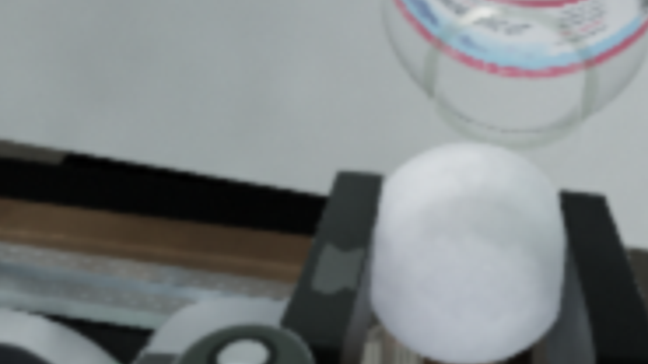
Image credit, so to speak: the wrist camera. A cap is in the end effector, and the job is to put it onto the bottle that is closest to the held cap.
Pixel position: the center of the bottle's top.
[504, 124]
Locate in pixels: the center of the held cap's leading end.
[468, 233]
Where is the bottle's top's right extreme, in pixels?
[581, 135]
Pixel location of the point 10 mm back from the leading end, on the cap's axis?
[468, 270]
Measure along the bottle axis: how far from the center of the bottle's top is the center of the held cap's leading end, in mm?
9 mm
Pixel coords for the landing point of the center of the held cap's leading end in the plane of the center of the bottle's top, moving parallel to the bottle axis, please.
[474, 191]
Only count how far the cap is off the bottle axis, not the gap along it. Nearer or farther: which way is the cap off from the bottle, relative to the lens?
Farther
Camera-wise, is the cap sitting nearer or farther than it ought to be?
farther
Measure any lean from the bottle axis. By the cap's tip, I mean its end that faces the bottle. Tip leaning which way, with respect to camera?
Away from the camera.
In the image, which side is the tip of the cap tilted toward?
Left
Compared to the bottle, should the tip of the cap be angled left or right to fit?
Right.
